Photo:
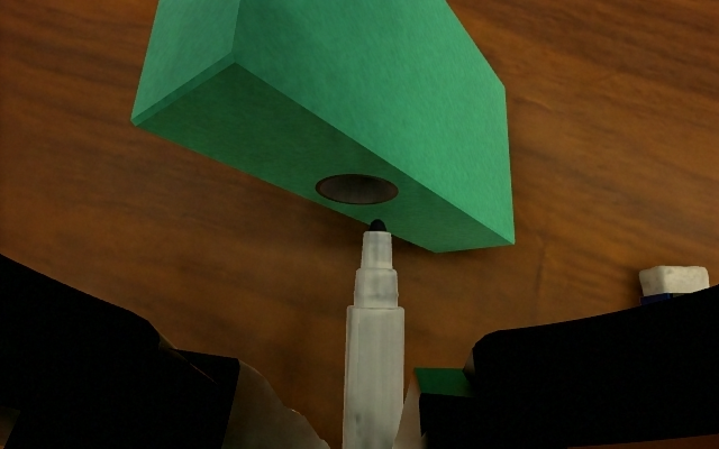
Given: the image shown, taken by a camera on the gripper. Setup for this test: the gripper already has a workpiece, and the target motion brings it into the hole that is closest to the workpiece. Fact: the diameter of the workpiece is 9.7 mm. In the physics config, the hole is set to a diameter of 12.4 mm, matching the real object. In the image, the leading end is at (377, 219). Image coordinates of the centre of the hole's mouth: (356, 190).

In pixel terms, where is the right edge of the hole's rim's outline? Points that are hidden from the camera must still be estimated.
(393, 192)
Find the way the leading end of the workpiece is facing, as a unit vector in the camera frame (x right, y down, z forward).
[0.03, -0.99, 0.15]
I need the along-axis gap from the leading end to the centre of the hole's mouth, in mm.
3.9
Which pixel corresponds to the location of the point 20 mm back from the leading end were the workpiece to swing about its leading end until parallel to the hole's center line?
(373, 338)
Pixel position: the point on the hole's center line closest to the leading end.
(355, 212)
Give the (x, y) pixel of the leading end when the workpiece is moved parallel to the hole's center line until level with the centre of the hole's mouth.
(378, 198)
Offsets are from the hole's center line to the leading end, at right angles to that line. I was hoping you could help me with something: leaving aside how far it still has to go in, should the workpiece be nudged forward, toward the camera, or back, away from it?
forward
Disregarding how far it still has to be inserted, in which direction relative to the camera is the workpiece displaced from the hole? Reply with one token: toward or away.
away
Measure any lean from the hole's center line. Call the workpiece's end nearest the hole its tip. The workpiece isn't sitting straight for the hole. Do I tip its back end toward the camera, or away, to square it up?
Toward
